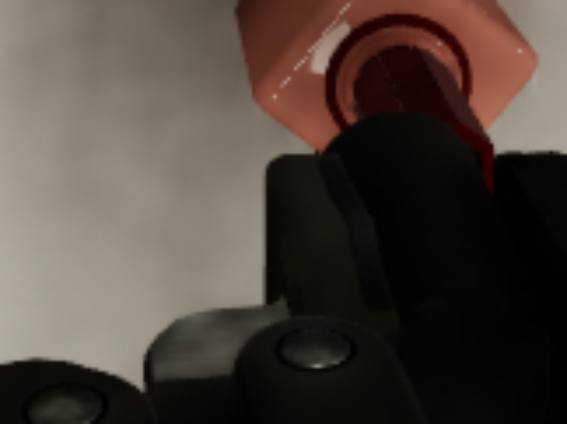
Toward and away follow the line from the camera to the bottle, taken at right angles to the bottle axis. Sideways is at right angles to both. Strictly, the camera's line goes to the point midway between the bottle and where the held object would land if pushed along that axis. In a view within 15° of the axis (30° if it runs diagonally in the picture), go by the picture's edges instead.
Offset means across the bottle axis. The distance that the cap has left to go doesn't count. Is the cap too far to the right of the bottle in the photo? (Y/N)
N
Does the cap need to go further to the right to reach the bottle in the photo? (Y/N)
Y
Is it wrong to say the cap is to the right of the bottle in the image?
Yes
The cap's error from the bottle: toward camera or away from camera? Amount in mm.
Toward camera, 6 mm.
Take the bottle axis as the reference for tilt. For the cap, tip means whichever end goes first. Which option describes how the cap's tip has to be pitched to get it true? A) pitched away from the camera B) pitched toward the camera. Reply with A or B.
A
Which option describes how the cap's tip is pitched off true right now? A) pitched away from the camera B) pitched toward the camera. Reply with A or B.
B
